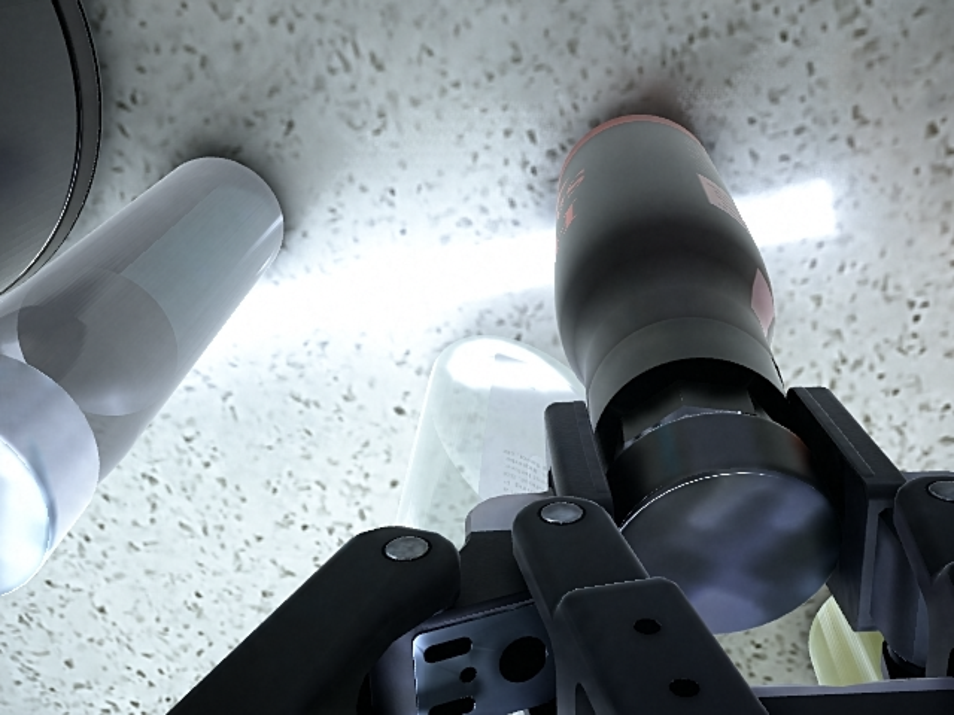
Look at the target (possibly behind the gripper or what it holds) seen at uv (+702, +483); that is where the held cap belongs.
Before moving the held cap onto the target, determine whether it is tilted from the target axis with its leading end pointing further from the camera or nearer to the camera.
nearer
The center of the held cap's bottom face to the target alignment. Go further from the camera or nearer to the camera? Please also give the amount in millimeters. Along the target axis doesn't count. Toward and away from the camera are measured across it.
further, 0.2 mm
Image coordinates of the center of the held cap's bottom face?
(706, 496)
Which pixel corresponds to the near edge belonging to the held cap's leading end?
(688, 412)
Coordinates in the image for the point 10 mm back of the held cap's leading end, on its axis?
(721, 545)
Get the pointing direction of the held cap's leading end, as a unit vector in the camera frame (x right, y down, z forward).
[-0.02, -0.57, 0.82]
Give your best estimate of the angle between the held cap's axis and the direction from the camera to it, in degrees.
43.9°
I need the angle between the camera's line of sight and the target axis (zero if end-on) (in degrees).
32.3°
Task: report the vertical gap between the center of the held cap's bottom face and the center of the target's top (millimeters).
3.9 mm
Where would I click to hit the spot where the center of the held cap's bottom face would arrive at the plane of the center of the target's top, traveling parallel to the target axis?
(703, 482)
